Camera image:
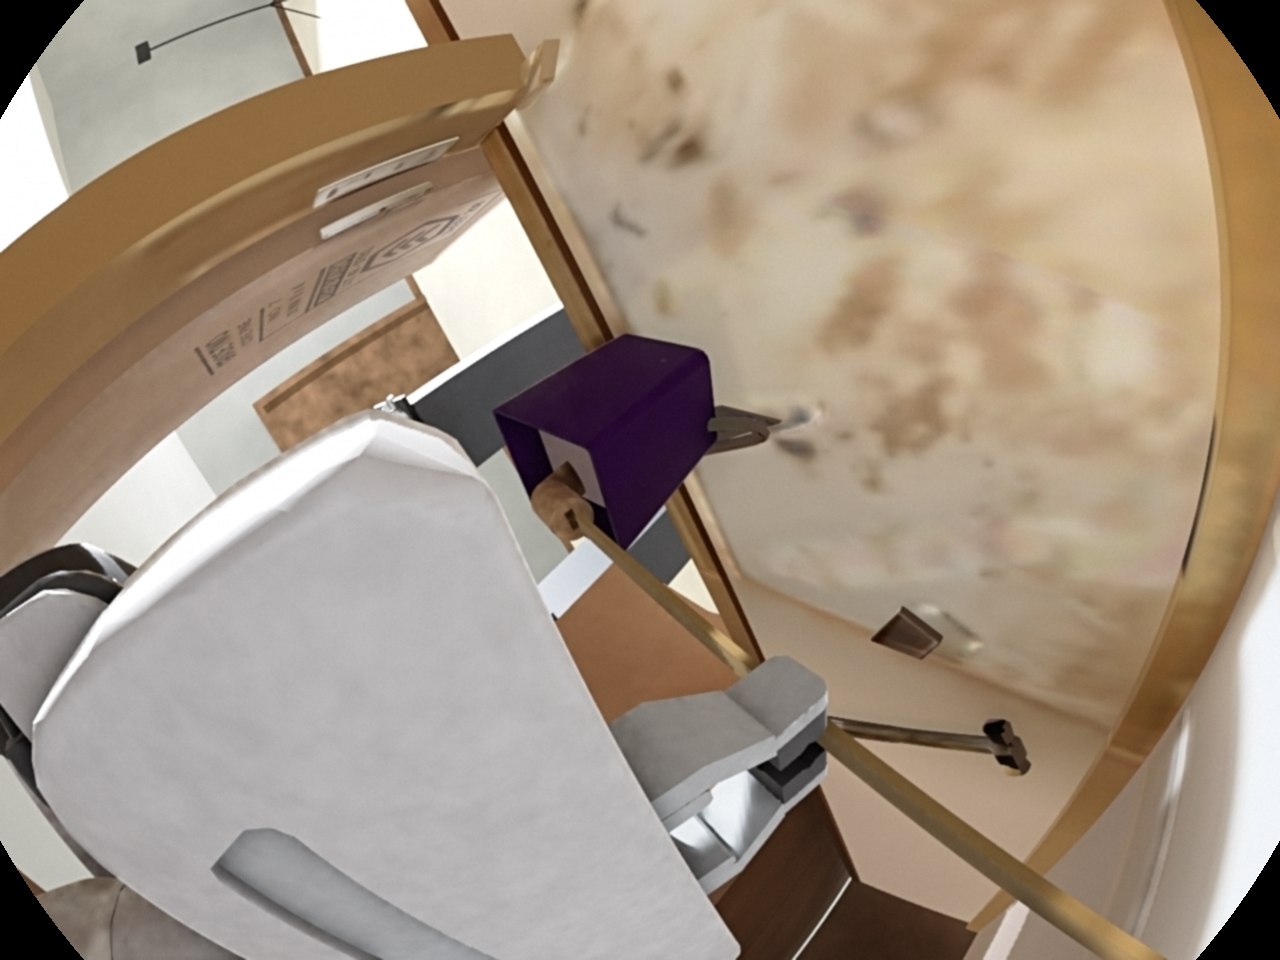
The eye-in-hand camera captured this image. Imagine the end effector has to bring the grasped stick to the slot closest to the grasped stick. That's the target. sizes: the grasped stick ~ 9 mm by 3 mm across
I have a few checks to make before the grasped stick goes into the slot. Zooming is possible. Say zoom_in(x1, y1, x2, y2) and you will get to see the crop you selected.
zoom_in(520, 450, 620, 550)
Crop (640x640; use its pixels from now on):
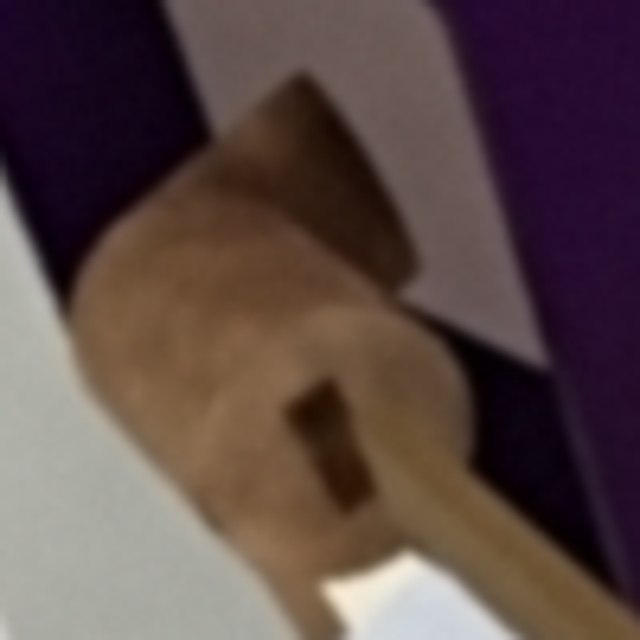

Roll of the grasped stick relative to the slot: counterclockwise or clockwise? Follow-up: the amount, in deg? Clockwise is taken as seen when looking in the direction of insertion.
8° clockwise

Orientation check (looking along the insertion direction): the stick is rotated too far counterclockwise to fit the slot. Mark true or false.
False

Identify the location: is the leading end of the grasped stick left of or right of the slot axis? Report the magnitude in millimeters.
0.3 mm left

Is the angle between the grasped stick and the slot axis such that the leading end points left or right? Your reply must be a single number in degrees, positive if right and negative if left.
0

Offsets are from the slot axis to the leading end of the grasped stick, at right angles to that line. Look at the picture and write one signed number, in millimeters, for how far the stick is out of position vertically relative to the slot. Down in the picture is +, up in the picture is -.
-2.9 mm
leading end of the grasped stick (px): (388, 461)
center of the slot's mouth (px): (337, 446)
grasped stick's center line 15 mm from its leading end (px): (468, 534)
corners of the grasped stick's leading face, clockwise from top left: (350, 419), (386, 401), (426, 503), (391, 521)
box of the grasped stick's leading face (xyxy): [350, 401, 426, 521]
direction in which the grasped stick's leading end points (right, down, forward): [-0.47, -0.26, 0.84]
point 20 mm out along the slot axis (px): (435, 535)
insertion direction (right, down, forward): [-0.46, -0.25, 0.85]
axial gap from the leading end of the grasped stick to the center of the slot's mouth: 12.0 mm
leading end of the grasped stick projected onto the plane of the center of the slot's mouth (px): (331, 411)
